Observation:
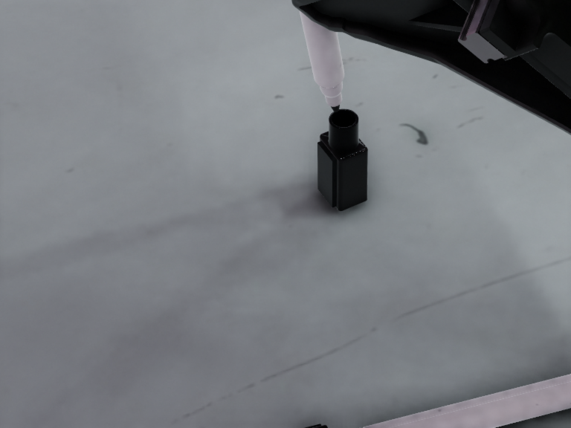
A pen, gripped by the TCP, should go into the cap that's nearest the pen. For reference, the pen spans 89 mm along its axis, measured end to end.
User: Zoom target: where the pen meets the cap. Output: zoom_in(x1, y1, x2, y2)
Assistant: zoom_in(270, 40, 400, 170)
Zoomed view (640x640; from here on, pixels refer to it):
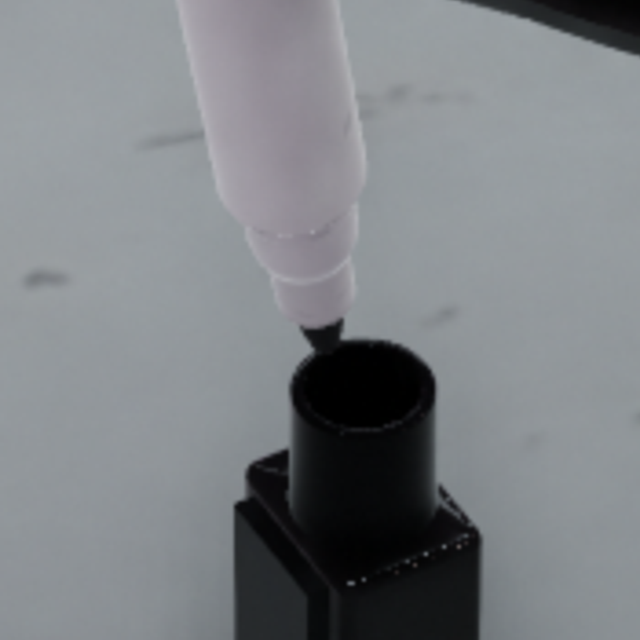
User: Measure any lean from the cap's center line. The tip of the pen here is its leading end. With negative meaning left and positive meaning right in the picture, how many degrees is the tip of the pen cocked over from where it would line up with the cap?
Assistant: 6°
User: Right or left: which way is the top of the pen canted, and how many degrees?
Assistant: Left, 6 degrees
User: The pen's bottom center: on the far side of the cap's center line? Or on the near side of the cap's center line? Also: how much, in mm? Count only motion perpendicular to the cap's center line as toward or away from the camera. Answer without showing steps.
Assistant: 0.4 mm to the far side
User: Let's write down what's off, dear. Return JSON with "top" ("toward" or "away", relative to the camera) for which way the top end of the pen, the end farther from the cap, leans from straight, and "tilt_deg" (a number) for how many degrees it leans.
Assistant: {"top": "toward", "tilt_deg": 13}
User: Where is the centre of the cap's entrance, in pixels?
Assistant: (363, 387)
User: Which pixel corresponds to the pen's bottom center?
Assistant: (325, 343)
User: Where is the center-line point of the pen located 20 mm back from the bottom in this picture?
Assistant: (288, 157)
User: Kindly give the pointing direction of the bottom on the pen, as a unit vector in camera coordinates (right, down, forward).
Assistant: [0.14, 0.50, 0.86]
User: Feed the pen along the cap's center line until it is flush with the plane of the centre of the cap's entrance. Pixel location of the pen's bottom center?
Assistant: (326, 382)
